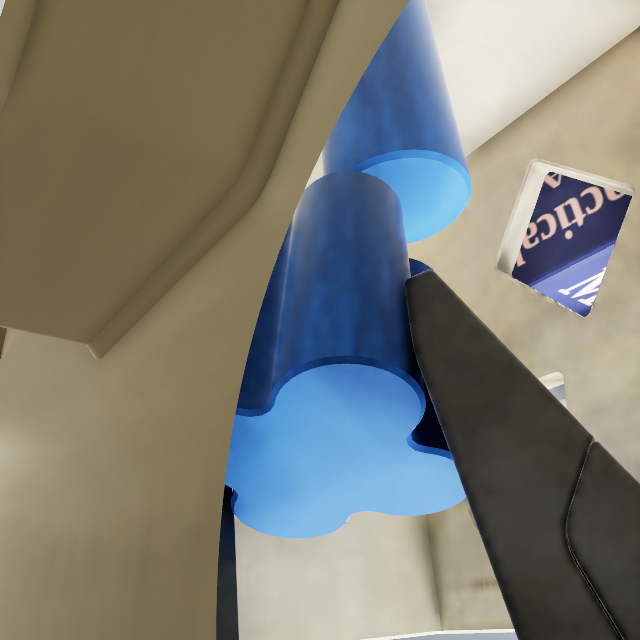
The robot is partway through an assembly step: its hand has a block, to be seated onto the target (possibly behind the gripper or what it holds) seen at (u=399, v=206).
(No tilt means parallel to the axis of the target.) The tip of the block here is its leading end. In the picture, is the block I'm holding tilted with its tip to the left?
No
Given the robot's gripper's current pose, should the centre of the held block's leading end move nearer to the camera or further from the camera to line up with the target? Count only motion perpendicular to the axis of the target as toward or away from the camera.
Further
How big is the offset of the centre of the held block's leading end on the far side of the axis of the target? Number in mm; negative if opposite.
-4.6
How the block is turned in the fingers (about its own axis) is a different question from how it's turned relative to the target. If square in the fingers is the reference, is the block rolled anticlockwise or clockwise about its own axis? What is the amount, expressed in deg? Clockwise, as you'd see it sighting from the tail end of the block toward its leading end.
1 deg clockwise
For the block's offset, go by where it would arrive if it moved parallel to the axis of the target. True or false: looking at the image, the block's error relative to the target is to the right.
False
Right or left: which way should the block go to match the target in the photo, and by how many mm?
Right, 15.5 mm
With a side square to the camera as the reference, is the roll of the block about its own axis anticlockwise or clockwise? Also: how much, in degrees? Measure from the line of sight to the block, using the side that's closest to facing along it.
31 deg anticlockwise
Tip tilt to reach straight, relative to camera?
19° toward the camera.
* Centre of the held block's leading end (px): (325, 276)
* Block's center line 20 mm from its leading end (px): (321, 358)
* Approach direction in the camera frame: [-0.07, -0.88, 0.46]
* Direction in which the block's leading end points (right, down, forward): [0.04, -0.70, 0.72]
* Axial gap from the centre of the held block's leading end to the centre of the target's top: 16.7 mm
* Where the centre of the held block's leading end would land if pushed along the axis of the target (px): (319, 203)
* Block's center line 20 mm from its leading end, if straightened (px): (334, 378)
